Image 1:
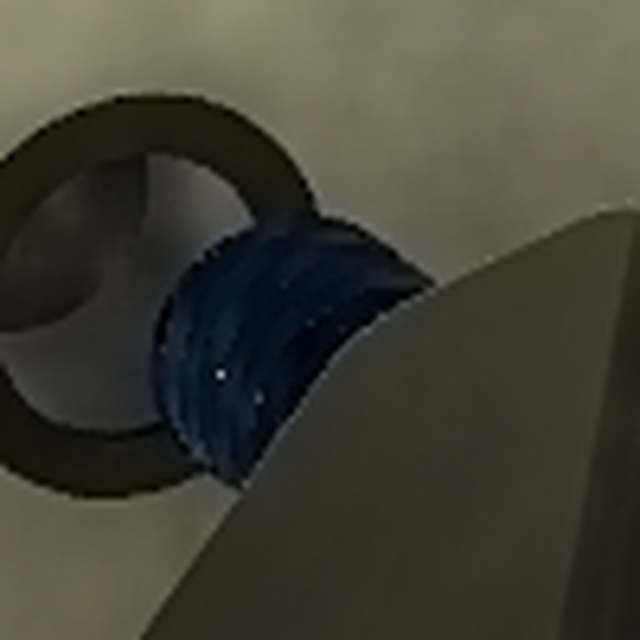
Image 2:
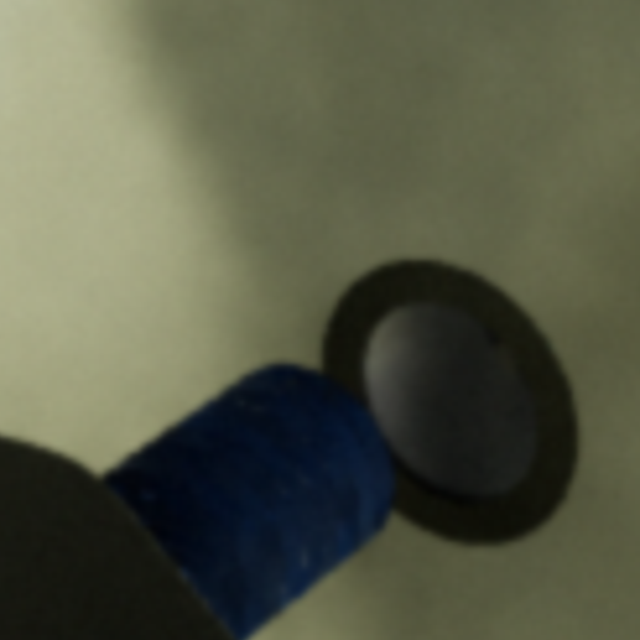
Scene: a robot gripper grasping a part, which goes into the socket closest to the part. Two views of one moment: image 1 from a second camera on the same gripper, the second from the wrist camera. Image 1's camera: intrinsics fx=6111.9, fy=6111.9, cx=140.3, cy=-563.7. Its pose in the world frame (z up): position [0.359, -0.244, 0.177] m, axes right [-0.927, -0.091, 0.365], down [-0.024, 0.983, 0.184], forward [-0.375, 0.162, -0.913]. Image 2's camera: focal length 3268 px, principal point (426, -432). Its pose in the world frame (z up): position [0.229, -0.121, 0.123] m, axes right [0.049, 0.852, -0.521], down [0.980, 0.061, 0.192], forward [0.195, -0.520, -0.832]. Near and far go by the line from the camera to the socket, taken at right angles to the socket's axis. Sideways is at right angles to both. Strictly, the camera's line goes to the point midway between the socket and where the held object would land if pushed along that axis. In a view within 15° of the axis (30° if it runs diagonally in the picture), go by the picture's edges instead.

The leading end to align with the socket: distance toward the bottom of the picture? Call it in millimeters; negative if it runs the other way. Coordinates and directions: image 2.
1.7
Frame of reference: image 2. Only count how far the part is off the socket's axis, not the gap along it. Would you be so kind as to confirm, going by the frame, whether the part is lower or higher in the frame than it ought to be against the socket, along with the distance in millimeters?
Higher, 1.7 mm
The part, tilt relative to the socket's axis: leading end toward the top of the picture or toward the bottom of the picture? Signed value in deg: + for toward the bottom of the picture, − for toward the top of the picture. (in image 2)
0
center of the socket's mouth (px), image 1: (133, 297)
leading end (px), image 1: (277, 341)
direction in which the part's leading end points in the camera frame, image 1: [-0.38, -0.19, 0.91]
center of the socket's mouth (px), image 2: (446, 403)
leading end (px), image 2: (309, 456)
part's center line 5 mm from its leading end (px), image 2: (238, 508)
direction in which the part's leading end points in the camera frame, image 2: [0.52, -0.18, 0.84]
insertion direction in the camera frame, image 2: [0.52, -0.19, 0.83]
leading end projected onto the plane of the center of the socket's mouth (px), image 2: (417, 374)
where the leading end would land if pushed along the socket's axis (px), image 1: (170, 253)
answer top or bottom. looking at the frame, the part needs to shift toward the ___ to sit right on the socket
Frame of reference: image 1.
bottom
